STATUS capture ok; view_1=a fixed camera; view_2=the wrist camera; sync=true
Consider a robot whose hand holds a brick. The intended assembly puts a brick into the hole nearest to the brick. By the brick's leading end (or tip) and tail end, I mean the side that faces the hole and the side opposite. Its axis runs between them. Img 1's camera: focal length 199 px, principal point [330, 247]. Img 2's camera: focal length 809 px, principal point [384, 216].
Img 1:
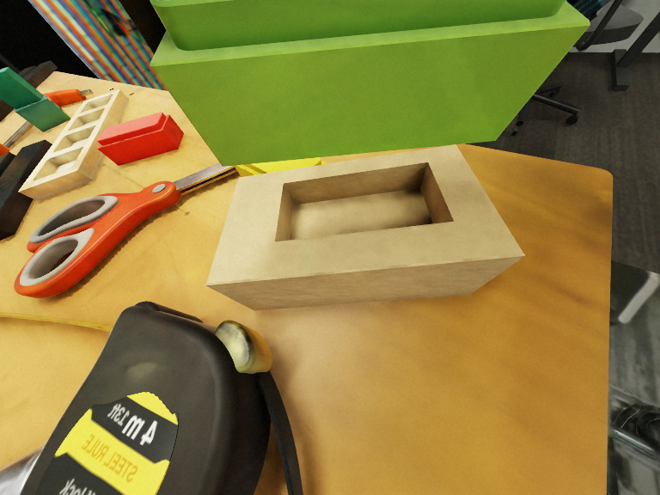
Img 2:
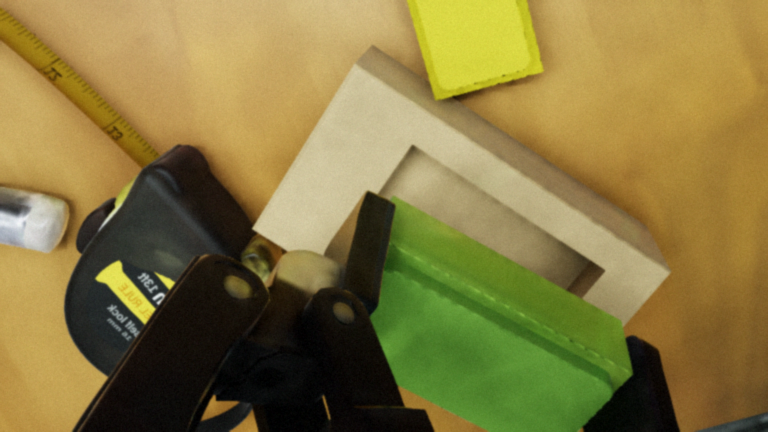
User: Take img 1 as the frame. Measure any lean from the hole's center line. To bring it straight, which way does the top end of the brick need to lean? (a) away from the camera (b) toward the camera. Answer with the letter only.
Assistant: a

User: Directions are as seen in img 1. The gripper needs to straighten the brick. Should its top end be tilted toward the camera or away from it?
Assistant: away

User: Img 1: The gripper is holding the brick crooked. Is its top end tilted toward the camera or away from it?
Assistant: toward

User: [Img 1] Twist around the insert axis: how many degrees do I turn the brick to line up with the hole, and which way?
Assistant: 1.9°, clockwise

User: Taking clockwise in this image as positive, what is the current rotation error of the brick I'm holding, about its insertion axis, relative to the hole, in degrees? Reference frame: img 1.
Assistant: -1.9°

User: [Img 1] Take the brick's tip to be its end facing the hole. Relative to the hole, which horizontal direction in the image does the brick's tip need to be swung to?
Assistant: Right

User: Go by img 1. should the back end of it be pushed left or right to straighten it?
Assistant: left

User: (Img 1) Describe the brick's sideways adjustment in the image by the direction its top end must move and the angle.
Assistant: Left, 6.5°
